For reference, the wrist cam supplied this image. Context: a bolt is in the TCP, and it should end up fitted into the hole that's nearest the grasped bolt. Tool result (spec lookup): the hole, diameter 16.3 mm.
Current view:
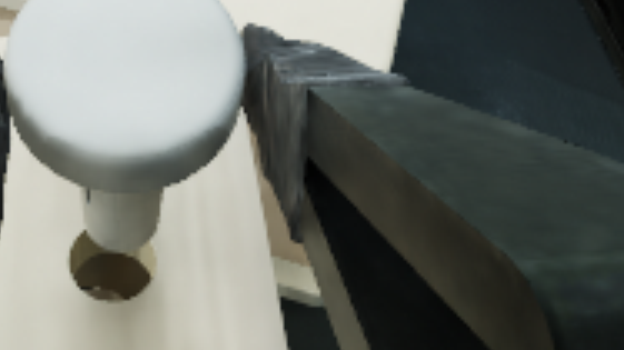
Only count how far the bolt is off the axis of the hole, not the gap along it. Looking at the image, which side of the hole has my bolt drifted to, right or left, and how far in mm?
Right, 1.6 mm
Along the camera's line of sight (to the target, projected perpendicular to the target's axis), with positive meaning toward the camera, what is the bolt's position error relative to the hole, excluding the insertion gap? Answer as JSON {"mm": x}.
{"mm": -3.0}
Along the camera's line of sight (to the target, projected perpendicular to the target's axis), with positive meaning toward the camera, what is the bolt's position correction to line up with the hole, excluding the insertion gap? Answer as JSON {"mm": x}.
{"mm": 3.0}
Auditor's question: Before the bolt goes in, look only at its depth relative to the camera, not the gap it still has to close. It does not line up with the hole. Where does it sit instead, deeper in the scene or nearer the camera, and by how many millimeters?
Deeper in the scene, 3.0 mm
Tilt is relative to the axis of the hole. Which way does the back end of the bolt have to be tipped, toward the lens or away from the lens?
Away from the lens
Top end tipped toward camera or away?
toward
